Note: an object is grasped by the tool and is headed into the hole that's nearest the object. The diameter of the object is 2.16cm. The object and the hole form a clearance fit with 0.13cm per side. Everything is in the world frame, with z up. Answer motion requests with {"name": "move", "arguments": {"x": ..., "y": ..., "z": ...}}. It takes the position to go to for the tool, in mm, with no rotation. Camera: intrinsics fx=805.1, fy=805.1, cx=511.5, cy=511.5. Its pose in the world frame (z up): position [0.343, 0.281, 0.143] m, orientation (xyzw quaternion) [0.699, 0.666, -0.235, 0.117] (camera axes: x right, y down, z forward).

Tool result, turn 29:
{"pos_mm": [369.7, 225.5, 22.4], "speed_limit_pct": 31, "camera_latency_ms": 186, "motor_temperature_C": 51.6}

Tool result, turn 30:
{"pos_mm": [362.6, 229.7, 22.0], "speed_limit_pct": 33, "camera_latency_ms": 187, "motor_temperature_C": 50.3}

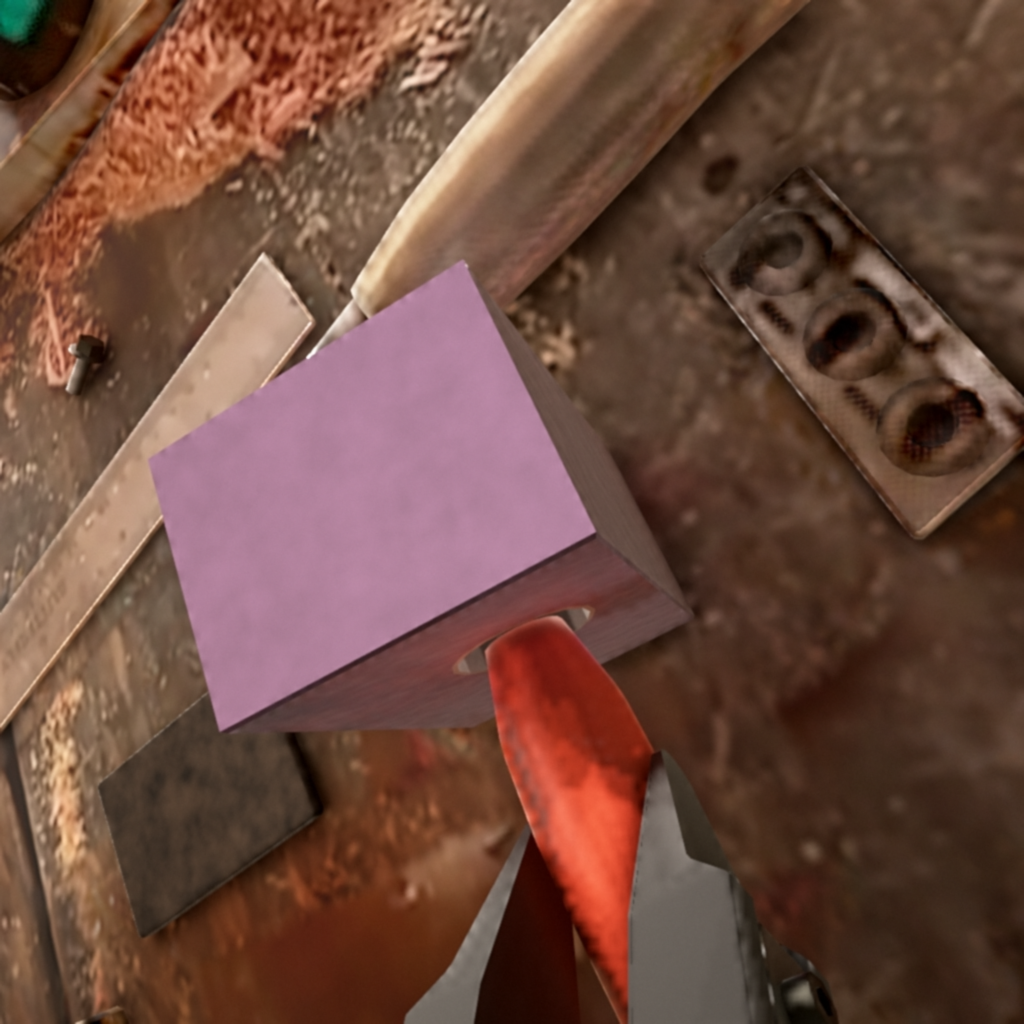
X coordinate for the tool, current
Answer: 362.6 mm

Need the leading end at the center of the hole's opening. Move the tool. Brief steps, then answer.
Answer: Now at [362.6, 229.7, 22.0]
Move by [0.6, -2.4, -4.6]
x: 362.6 + 0.6 = 363.2
y: 229.7 - 2.4 = 227.3
z: 22.0 - 4.6 = 17.4
Final answer: {"name": "move", "arguments": {"x": 363.2, "y": 227.3, "z": 17.4}}

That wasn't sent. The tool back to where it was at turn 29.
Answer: {"name": "move", "arguments": {"x": 369.7, "y": 225.5, "z": 22.4}}

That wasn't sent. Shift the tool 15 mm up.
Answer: {"name": "move", "arguments": {"x": 362.6, "y": 229.7, "z": 37.0}}
